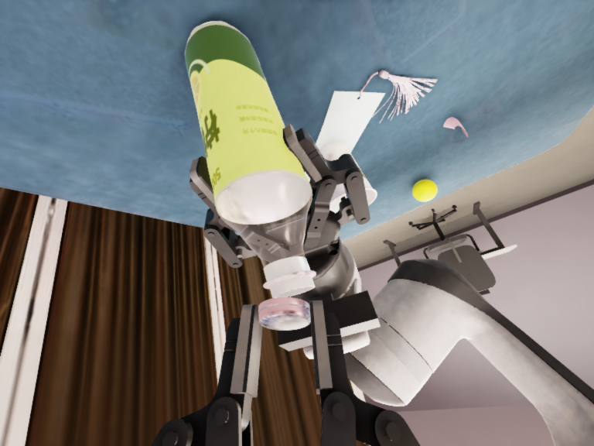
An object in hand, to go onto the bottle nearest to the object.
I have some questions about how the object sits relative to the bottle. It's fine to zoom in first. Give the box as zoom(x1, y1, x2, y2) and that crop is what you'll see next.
zoom(200, 260, 330, 390)
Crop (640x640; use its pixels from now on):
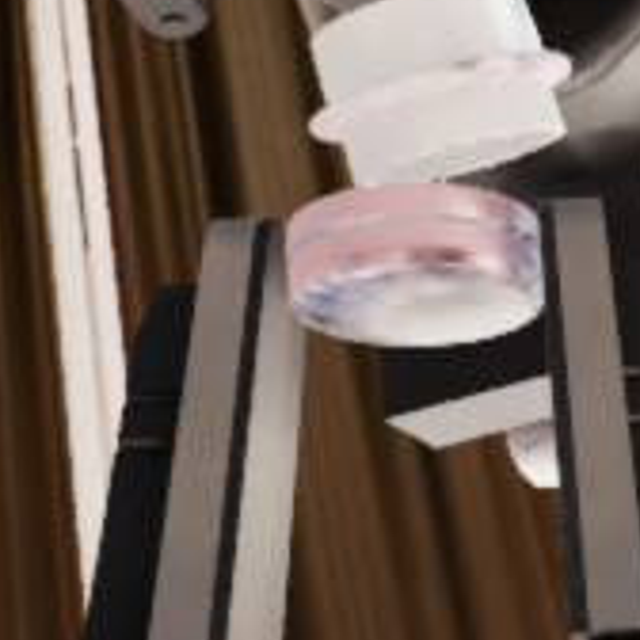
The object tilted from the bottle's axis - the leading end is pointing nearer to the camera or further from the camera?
further
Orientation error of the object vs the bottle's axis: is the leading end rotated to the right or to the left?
right
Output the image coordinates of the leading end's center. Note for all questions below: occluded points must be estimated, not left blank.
(414, 232)
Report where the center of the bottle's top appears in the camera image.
(461, 161)
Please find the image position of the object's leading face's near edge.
(408, 181)
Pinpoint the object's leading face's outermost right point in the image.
(542, 226)
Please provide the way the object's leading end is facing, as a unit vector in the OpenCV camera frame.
[-0.03, -0.76, 0.65]
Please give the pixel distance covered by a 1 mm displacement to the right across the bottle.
8.8
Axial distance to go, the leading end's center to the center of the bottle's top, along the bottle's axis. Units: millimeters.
6.3 mm
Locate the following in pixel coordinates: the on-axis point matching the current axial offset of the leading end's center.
(475, 217)
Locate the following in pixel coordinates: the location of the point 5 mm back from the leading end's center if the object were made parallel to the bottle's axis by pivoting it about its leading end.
(425, 279)
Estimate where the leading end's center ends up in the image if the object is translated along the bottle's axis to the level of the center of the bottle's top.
(402, 175)
